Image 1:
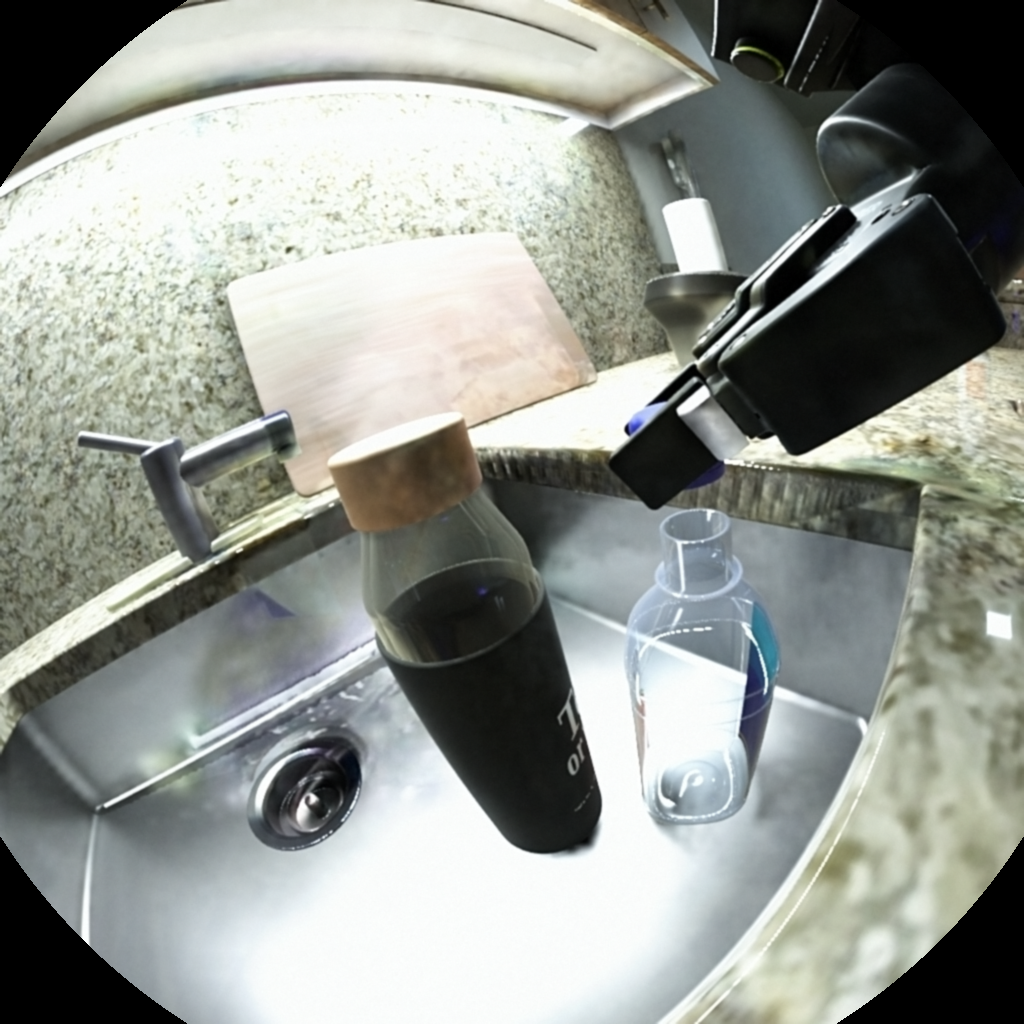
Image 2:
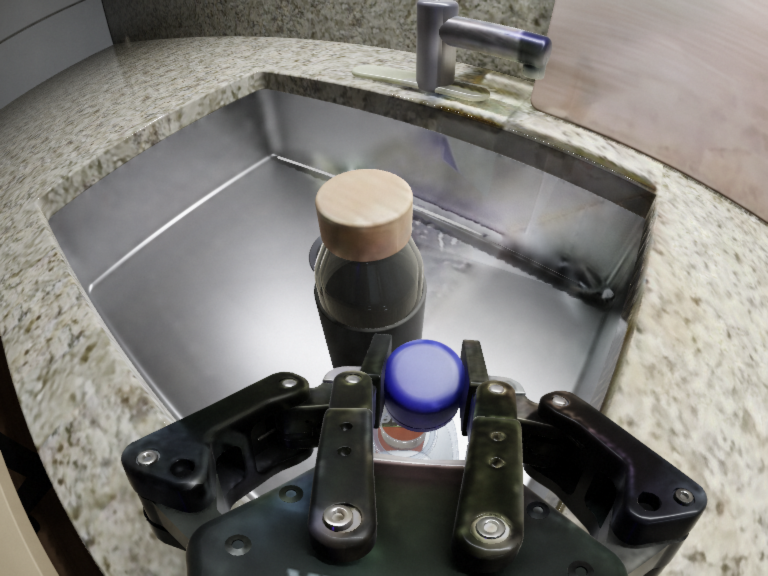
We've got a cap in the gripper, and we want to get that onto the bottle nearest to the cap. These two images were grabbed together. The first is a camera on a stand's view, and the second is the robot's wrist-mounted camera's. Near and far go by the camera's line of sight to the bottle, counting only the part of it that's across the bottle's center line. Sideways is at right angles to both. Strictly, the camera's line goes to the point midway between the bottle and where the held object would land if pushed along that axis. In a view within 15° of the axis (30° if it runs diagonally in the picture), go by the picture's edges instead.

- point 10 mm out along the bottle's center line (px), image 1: (692, 498)
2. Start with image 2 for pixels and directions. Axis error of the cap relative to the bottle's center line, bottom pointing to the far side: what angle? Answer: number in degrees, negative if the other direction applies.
1.1
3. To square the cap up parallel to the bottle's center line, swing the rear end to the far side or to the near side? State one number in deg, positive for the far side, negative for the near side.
1.1
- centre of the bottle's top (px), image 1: (695, 525)
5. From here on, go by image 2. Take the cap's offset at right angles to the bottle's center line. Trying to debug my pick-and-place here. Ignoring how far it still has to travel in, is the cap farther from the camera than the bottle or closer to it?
Farther
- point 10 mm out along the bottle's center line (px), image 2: (405, 409)
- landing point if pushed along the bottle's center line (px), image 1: (686, 517)
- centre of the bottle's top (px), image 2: (404, 417)
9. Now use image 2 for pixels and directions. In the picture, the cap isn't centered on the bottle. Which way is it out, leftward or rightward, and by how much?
Rightward, 6 mm
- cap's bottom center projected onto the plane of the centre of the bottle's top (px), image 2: (419, 412)
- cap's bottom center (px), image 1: (680, 472)
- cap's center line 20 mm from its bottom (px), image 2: (424, 374)
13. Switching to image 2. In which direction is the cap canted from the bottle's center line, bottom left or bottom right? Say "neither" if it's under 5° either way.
neither
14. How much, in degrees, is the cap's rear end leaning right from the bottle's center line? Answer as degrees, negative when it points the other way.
-1.3
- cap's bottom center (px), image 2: (422, 396)
